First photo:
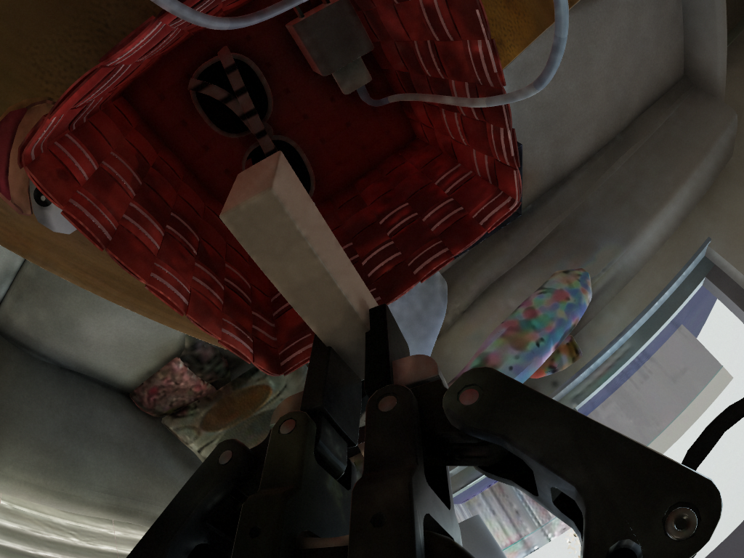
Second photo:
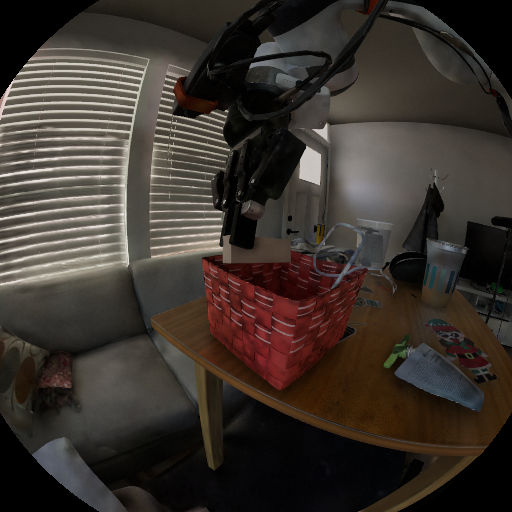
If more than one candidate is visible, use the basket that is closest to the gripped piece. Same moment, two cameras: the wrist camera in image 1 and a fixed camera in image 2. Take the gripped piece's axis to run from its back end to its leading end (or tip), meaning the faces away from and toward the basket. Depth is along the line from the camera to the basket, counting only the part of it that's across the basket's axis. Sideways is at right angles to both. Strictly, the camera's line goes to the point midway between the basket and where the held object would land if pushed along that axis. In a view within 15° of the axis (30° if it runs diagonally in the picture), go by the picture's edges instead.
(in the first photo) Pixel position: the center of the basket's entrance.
(320, 166)
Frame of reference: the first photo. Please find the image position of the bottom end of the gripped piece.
(321, 255)
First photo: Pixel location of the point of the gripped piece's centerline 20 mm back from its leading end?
(322, 297)
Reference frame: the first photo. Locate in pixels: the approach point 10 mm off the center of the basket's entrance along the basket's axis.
(329, 178)
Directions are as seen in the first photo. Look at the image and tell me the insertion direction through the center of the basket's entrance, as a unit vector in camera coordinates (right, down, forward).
[-0.37, -0.60, 0.71]
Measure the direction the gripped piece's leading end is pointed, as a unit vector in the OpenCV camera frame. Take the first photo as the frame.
[-0.12, -0.63, 0.76]
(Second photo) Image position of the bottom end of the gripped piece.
(259, 262)
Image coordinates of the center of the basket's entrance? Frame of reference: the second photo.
(286, 271)
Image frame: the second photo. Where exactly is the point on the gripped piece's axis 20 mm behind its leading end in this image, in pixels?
(259, 242)
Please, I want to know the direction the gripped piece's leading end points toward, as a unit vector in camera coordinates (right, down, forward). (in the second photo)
[0.00, 1.00, -0.02]
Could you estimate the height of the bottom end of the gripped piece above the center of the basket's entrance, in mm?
8 mm
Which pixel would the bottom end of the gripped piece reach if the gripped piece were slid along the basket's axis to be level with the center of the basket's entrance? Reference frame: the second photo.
(259, 270)
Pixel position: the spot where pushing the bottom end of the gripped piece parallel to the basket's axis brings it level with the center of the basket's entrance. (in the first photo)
(315, 242)
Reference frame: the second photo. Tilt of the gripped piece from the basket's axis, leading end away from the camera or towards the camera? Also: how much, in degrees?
towards, 14°
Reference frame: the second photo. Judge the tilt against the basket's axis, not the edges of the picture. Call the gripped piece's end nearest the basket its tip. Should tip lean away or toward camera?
away
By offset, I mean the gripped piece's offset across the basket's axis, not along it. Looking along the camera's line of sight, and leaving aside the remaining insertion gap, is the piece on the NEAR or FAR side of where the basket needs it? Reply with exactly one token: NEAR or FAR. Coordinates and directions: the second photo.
NEAR
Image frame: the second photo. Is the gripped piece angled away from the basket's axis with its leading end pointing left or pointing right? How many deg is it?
right, 5°
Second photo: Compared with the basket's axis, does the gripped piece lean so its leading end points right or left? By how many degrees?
right, 5°
